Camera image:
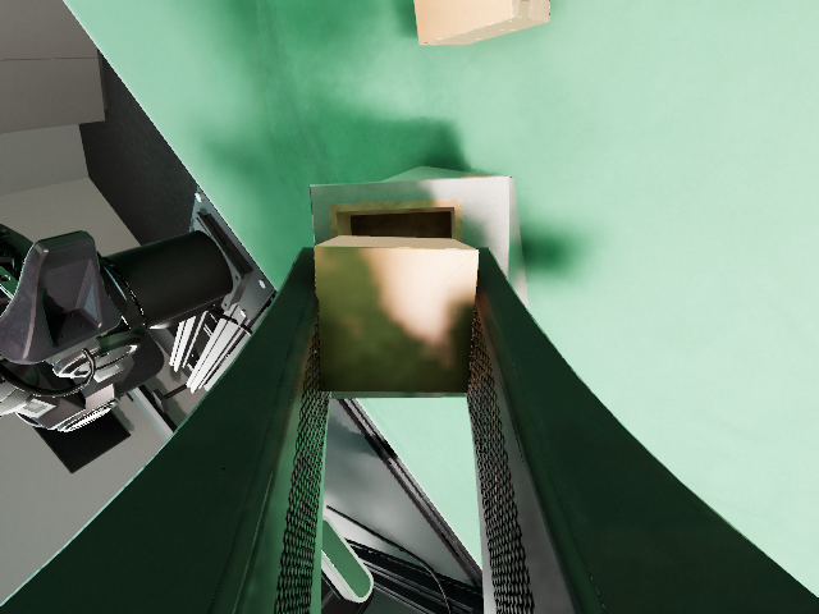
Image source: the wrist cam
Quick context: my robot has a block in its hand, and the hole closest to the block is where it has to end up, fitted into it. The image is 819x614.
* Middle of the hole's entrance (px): (397, 266)
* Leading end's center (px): (395, 291)
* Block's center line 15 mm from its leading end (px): (395, 305)
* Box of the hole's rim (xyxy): [336, 206, 456, 322]
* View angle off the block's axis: 12°
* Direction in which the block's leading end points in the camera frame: [-0.04, -0.25, 0.97]
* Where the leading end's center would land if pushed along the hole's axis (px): (397, 288)
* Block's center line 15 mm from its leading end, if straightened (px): (389, 301)
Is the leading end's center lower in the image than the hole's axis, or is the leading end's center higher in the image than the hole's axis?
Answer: Lower
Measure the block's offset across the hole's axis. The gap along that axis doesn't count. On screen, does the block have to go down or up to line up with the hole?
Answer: Up
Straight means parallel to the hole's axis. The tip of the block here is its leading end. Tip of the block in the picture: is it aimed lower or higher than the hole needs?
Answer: higher
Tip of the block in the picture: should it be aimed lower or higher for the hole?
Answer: lower
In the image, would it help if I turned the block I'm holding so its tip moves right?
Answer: Yes
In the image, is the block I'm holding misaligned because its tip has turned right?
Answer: No
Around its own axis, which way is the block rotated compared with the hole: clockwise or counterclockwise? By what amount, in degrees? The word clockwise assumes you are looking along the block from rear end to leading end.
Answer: 4° clockwise
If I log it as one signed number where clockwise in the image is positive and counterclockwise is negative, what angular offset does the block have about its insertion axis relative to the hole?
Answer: 4°
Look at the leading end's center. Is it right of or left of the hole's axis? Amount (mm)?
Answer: 0.1 mm right
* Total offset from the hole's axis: 6.3 mm
